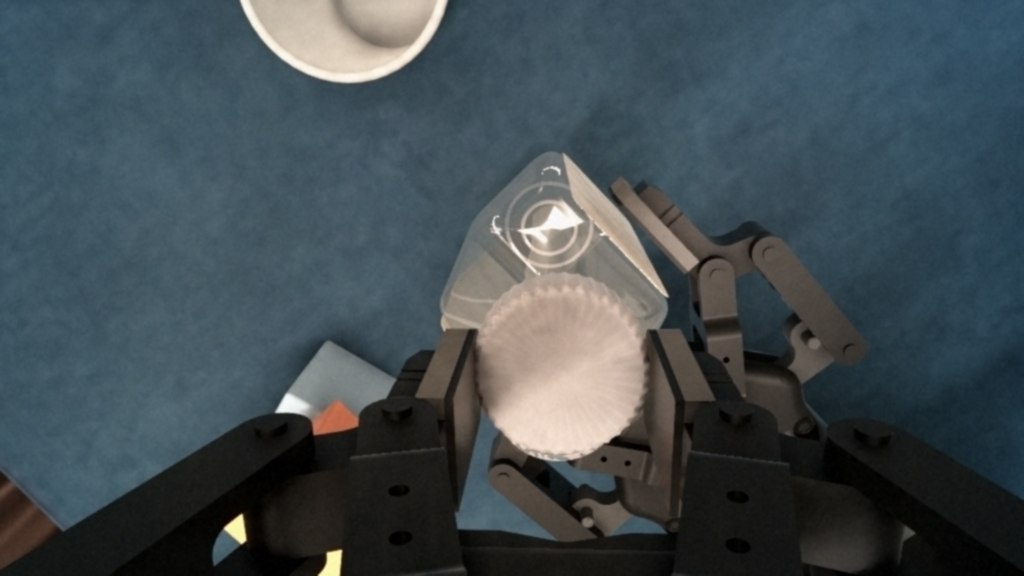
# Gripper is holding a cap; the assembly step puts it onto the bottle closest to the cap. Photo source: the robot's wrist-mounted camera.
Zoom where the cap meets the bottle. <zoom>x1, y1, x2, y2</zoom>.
<zoom>360, 120, 800, 560</zoom>
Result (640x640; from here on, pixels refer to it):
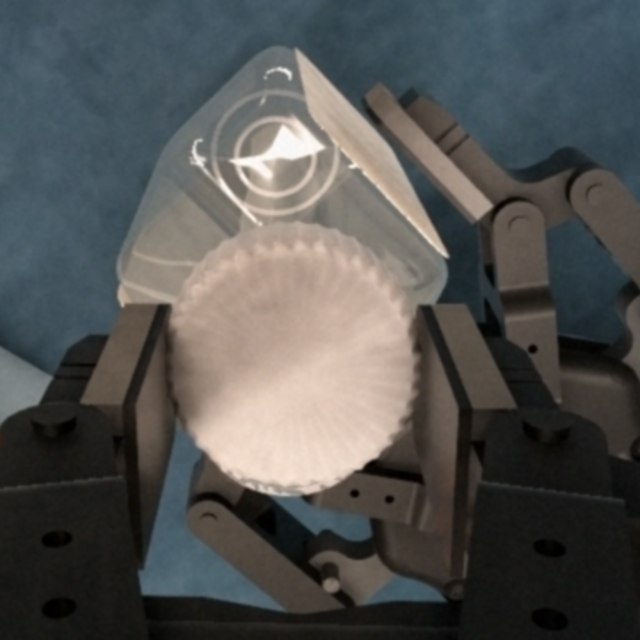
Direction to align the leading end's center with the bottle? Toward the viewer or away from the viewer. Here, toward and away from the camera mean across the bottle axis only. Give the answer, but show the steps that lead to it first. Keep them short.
Leading end at [291, 339], bottle at [288, 415]
Gap along the axis ≈ 9.5 mm
Pushed straight on, it lands at [289, 316]
Its miss has a component of 99.2 px toward the viewer
Scale that way ≈ 5.66 px/mm
Offset = 99.2 / 5.66 = 17.5 mm
Answer: away
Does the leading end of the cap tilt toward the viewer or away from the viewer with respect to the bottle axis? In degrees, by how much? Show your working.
If it were straight, the cap would be seen about 23° from end-on
It's seen about 17° from end-on
Its tail end leans 23 - 17 = 6° toward the viewer, so its leading end points away from the viewer
Answer: 6 degrees away
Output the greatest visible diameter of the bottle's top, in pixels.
184
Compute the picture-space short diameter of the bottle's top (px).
164
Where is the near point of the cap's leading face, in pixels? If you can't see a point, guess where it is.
[285, 219]
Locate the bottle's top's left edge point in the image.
[196, 419]
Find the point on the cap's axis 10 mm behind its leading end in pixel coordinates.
[291, 359]
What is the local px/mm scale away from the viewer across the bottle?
5.5
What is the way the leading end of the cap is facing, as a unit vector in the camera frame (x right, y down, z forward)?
[0.06, -0.21, 0.98]
